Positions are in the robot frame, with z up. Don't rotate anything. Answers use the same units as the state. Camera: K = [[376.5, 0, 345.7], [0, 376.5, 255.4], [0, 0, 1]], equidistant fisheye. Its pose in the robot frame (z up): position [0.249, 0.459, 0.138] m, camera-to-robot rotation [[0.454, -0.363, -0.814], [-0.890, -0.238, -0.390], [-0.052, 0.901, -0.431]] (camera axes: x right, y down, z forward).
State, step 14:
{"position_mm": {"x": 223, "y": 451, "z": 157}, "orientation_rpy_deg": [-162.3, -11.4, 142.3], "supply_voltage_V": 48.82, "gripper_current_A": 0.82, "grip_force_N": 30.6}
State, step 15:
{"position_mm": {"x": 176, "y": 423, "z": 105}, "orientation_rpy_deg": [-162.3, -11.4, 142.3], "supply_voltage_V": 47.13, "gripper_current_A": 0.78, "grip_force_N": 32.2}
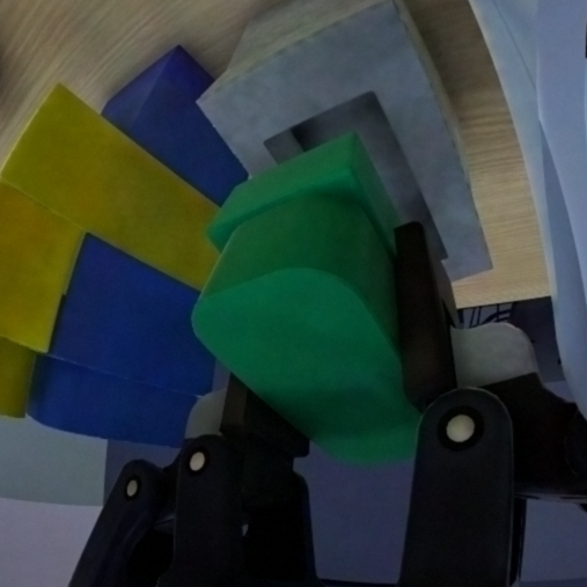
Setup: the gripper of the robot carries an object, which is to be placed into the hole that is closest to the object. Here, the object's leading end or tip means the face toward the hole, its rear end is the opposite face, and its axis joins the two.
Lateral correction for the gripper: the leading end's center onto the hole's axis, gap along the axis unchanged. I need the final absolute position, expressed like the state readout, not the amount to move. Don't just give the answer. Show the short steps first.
Now at {"x": 176, "y": 423, "z": 105}
Move by {"x": 2, "y": -4, "z": 0}
x: 176 + 2 = 178
y: 423 - 4 = 419
z: 105 + 0 = 105
Answer: {"x": 178, "y": 419, "z": 105}

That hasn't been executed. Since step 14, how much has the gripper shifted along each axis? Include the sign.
{"x": -47, "y": -28, "z": -52}

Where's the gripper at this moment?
{"x": 176, "y": 423, "z": 105}
